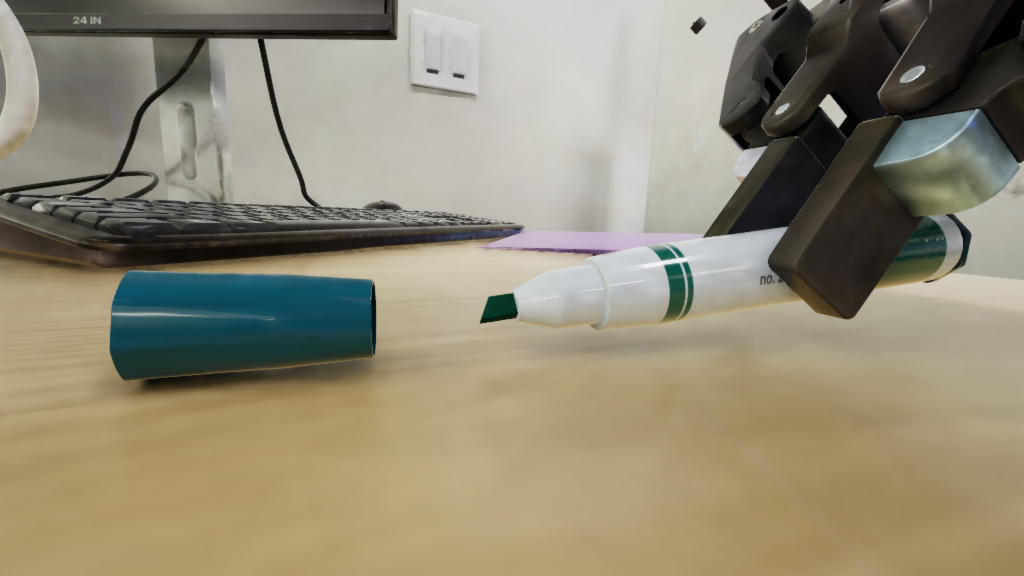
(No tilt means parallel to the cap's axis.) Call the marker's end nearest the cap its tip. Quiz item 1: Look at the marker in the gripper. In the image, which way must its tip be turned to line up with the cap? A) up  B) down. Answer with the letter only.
A
